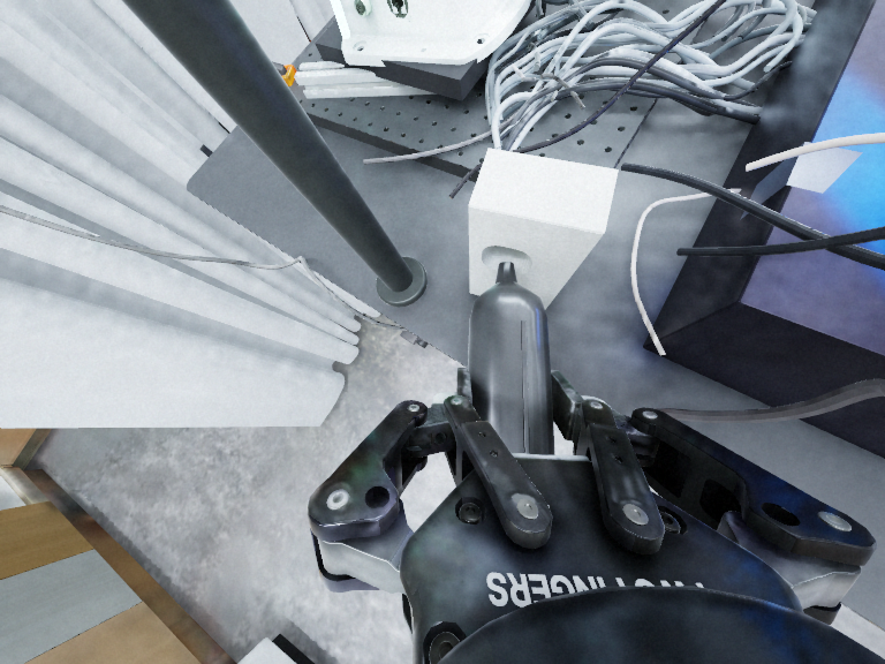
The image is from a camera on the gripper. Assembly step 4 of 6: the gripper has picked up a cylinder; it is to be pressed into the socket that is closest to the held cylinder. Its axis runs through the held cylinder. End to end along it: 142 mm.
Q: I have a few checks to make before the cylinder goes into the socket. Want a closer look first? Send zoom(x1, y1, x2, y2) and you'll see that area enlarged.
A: zoom(360, 190, 580, 410)
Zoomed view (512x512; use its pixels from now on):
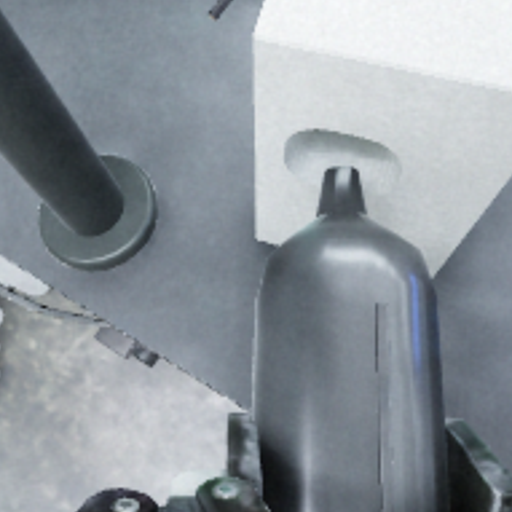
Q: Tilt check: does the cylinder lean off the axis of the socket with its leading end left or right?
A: left
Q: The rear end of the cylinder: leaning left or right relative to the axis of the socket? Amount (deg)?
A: right, 16°
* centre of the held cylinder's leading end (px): [340, 173]
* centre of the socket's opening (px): [340, 165]
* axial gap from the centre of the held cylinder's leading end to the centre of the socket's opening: 3 mm
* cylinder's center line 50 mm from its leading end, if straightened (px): [290, 342]
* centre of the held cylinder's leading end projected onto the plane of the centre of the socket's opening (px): [343, 165]
